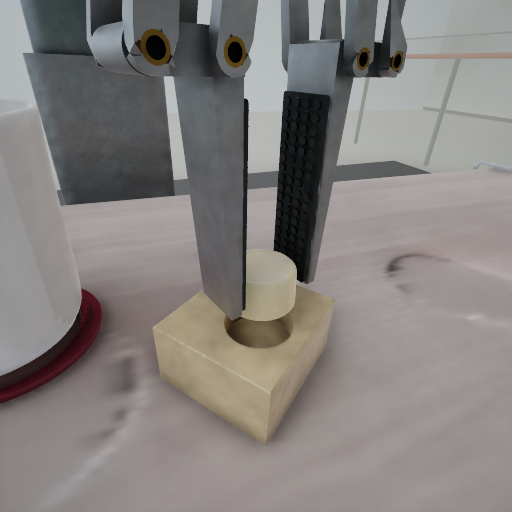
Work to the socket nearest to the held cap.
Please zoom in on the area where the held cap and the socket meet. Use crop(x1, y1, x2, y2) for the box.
crop(180, 250, 320, 390)
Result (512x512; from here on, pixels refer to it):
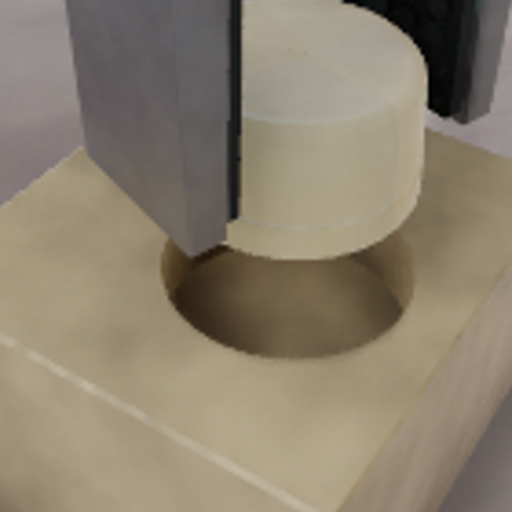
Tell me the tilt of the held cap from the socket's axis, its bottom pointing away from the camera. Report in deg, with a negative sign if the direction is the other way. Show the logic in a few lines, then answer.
Bottom at [292, 175]
10 mm back along its center line: [296, 106]
If it were straight, that would be at [296, 106]
The difference has a component of 0.0 px nearer to the camera
At about 4.98 px/mm, that's 0.0 / 4.98 = 0.0 mm
Its top leans asin(0.0 / 10) = 0° that way
Answer: 0
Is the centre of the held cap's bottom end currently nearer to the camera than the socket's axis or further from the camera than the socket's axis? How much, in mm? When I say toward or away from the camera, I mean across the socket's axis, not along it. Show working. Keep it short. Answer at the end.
Bottom at [292, 175], socket at [288, 263]
Gap along the axis ≈ 11.0 mm
Pushed straight in, it lands at [288, 246]
Its miss has a component of 16.9 px further from the camera
Scale that way ≈ 5.54 px/mm
Offset = 16.9 / 5.54 = 3.1 mm
Answer: further, 3.1 mm
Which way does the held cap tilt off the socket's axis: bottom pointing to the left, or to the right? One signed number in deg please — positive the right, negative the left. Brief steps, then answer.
Bottom at [292, 175]
10 mm back along its center line: [296, 106]
If it were straight, that would be at [296, 106]
The difference has a component of 0.4 px to the left
At about 8.73 px/mm, that's 0.4 / 8.73 = 0.0 mm
Its top leans asin(0.0 / 10) = 0° that way
Answer: 0
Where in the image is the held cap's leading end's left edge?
[166, 168]
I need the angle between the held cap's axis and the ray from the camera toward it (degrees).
52°
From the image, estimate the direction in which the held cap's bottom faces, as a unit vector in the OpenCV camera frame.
[-0.03, 0.86, 0.51]
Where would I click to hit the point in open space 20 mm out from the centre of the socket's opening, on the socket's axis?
[296, 129]
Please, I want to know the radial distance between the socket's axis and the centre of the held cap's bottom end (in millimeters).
3.0 mm
